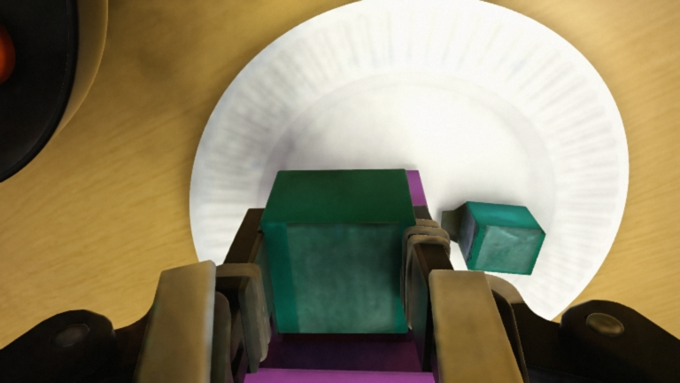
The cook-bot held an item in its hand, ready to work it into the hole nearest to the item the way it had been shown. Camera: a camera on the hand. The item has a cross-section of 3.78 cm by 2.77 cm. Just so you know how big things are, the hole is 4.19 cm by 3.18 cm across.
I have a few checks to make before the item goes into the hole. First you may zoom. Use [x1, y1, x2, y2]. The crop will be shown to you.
[200, 100, 480, 380]
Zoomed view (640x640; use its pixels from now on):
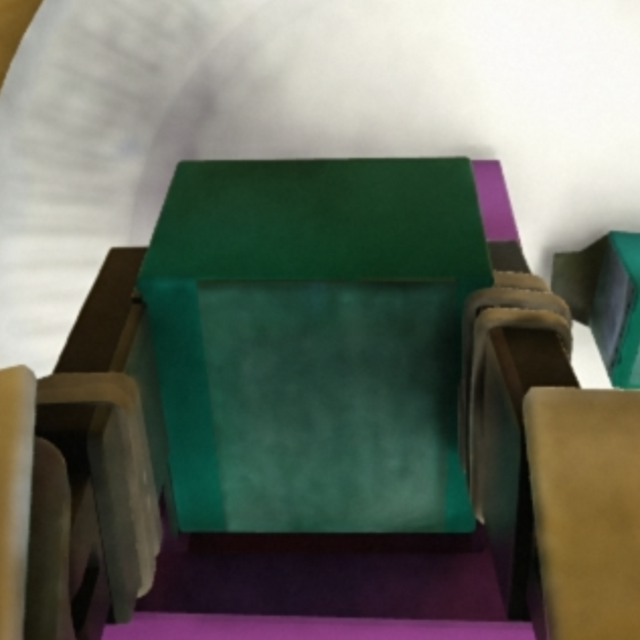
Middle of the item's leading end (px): [326, 458]
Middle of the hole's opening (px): [325, 466]
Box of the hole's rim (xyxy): [153, 392, 488, 558]
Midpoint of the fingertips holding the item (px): [318, 312]
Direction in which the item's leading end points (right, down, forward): [0.03, 0.85, 0.52]
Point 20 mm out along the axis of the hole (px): [321, 348]
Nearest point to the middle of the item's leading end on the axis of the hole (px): [324, 446]
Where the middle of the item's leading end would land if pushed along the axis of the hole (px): [327, 478]
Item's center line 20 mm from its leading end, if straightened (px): [322, 335]

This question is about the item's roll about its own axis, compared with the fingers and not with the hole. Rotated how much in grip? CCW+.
-2°

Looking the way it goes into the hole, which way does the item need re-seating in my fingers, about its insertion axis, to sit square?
Counterclockwise

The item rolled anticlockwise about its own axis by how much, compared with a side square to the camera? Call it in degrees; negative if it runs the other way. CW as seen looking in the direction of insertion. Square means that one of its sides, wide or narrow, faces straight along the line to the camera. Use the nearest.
-3

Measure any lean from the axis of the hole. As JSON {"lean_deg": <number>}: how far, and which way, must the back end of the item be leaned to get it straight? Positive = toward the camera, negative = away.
{"lean_deg": -4}

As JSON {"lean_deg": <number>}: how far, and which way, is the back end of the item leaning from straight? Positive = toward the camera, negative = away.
{"lean_deg": 4}

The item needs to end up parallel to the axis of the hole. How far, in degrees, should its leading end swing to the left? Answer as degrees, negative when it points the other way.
0

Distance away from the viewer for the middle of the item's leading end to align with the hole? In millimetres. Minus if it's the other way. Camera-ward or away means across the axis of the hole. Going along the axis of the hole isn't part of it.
2.3

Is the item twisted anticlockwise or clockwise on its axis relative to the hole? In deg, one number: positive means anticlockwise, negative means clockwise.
1
